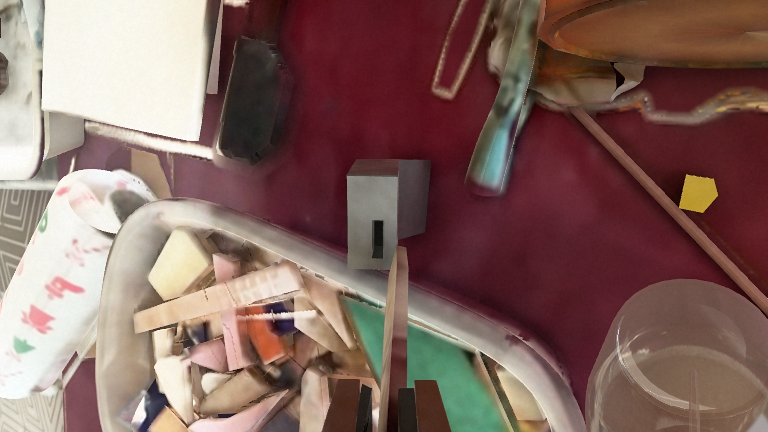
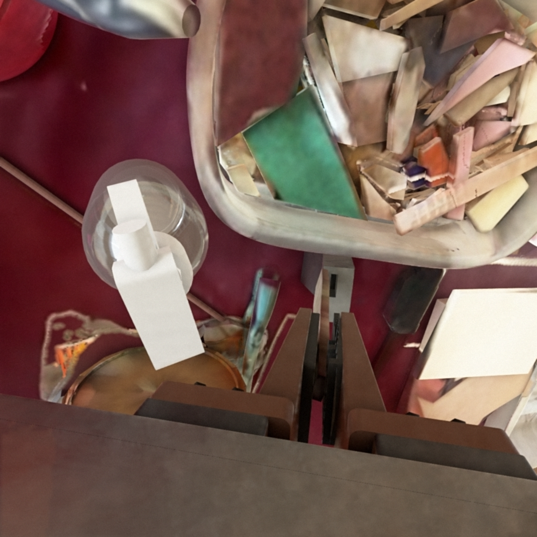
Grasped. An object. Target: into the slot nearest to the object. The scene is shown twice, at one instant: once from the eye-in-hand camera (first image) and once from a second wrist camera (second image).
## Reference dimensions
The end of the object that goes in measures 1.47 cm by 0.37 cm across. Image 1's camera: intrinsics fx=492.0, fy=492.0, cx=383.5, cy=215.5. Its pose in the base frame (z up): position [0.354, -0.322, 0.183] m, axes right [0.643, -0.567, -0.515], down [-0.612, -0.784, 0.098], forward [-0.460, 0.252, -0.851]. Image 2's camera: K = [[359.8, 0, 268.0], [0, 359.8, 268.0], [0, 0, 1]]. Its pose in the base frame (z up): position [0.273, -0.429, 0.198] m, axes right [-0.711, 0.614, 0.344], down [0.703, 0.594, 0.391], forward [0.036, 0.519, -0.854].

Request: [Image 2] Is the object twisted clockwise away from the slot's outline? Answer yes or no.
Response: Yes
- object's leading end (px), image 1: (397, 261)
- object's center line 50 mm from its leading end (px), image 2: (321, 308)
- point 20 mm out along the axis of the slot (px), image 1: (374, 257)

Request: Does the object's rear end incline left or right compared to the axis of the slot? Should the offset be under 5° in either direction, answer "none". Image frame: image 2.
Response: none

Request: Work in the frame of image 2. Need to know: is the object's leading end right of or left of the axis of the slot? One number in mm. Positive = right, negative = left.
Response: -7.0

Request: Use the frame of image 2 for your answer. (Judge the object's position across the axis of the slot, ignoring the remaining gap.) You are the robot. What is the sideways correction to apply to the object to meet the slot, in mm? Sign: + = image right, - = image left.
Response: +7.0 mm
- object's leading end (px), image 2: (321, 278)

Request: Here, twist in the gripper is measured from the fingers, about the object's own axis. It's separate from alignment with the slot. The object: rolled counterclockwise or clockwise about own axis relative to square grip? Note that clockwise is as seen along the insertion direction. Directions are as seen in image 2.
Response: clockwise
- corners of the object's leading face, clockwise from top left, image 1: (396, 244), (406, 247), (398, 277), (388, 275)
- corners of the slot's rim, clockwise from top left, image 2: (331, 273), (338, 274), (335, 297), (328, 296)
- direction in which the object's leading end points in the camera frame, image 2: [0.15, -0.26, 0.95]
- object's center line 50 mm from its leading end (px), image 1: (395, 326)
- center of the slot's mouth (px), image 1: (377, 239)

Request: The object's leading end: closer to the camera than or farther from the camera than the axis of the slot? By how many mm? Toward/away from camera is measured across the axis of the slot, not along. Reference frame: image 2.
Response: closer, 7.1 mm

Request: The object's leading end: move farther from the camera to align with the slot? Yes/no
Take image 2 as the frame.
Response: yes
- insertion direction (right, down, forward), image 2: [0.15, -0.27, 0.95]
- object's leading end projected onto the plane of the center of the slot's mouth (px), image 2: (321, 275)
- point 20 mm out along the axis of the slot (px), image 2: (334, 296)
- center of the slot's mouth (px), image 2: (333, 285)

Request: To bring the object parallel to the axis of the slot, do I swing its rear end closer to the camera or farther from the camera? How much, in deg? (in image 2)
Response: farther, 1°
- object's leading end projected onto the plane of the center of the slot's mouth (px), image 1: (397, 255)
